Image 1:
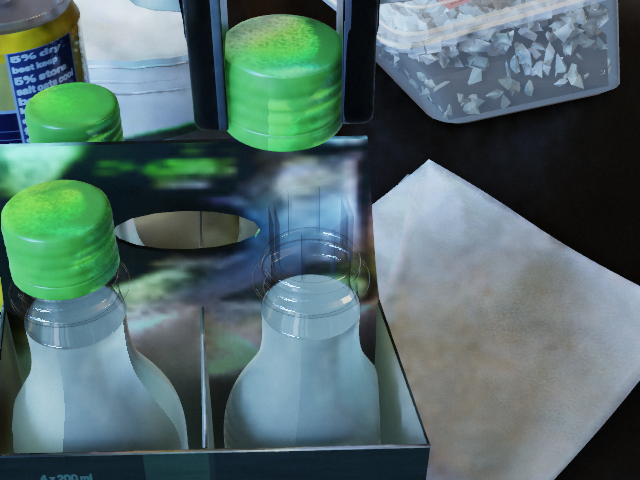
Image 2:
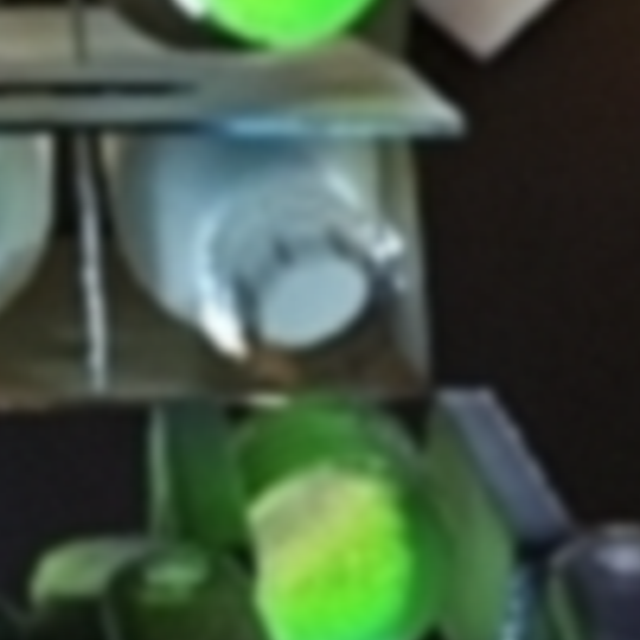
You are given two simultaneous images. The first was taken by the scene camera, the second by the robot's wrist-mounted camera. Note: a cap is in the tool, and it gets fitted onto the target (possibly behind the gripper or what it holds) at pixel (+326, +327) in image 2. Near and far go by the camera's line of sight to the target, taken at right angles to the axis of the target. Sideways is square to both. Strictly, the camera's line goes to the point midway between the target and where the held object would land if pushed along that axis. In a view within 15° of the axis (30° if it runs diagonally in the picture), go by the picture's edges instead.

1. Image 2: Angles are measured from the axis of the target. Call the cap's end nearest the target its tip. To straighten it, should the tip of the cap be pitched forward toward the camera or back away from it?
The tip should be pitched back away from the camera.
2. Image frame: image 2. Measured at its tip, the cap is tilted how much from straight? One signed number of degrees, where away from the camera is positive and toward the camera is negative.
-3°
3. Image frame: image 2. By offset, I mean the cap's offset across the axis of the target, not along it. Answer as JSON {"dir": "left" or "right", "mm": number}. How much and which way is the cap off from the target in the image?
{"dir": "left", "mm": 10.2}
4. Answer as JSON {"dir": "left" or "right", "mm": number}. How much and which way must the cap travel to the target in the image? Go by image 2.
{"dir": "right", "mm": 10.2}
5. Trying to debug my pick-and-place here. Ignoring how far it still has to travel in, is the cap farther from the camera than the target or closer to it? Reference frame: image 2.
Farther
